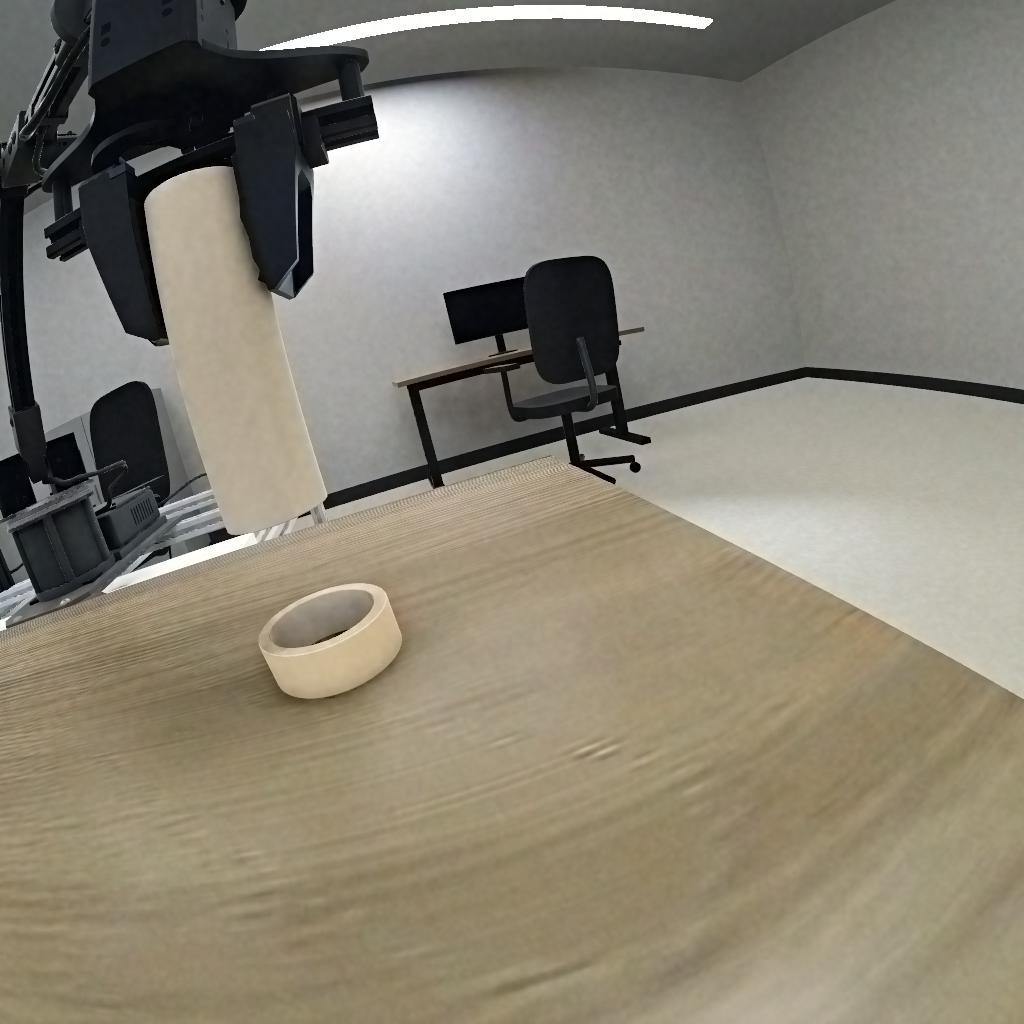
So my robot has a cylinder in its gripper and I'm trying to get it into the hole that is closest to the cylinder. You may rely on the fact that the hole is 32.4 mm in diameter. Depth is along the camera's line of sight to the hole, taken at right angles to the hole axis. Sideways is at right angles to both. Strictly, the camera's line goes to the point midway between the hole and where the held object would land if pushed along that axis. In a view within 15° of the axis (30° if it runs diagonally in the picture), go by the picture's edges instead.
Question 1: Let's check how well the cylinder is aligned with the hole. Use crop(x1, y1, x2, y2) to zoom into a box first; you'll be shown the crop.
crop(0, 80, 610, 690)
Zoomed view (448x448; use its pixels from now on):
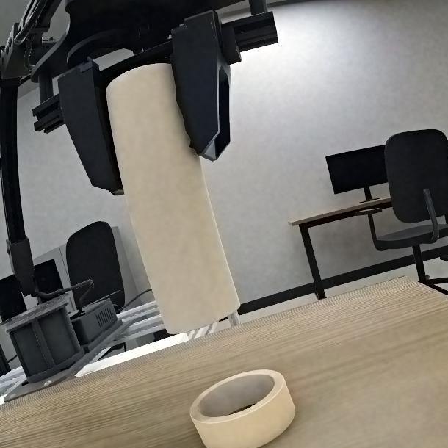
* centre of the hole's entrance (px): [235, 393]
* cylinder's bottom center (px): [203, 317]
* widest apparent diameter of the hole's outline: 81 px
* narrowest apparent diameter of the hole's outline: 32 px
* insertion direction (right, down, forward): [0.22, 0.92, 0.31]
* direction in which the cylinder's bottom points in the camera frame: [0.22, 0.92, 0.33]

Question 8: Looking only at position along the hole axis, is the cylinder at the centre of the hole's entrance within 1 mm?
no
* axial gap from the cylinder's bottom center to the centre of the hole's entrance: 3.31 cm
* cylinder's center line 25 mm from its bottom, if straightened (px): [182, 251]
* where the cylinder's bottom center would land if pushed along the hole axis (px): [234, 397]

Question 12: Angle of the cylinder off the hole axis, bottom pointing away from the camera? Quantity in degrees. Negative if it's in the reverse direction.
0.7

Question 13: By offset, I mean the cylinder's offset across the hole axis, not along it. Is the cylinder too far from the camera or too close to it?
Too close to the camera, by 2.6 mm.

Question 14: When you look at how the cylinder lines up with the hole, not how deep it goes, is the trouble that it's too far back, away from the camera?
No
